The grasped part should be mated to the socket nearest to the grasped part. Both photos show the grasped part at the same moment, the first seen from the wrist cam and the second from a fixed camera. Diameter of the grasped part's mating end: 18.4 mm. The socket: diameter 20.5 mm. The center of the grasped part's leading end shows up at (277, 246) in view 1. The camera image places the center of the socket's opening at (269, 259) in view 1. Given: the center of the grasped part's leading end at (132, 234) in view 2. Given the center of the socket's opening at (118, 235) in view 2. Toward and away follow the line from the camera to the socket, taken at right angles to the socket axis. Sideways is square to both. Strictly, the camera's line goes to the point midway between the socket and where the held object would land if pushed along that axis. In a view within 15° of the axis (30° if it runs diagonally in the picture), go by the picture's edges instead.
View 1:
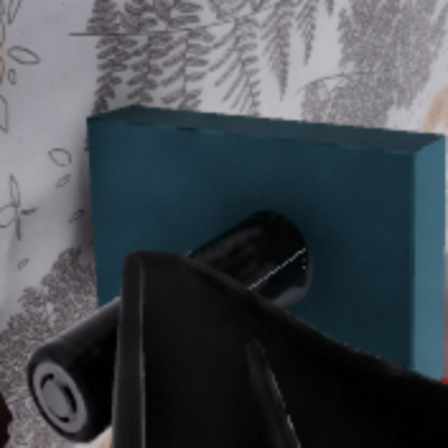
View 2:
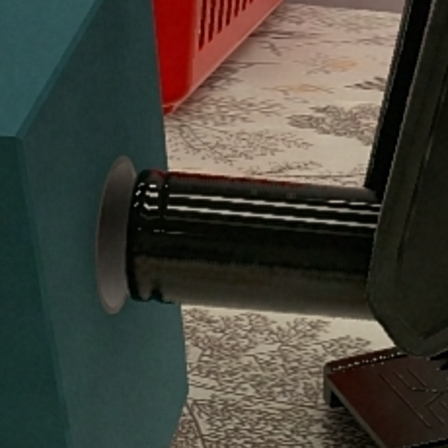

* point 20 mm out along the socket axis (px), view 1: (223, 288)
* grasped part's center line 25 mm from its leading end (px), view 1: (208, 293)
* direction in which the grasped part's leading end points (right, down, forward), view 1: [0.64, -0.28, 0.71]
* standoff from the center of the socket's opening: 4 mm
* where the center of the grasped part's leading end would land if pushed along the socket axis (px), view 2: (105, 232)
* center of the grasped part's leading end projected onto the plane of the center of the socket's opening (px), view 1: (285, 241)
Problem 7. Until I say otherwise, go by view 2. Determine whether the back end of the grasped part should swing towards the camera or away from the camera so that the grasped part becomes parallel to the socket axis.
towards
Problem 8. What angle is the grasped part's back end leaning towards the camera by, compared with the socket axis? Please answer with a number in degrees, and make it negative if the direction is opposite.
-9
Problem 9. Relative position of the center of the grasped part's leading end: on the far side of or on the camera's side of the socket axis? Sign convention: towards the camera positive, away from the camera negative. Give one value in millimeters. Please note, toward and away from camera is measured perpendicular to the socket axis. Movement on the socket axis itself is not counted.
+7
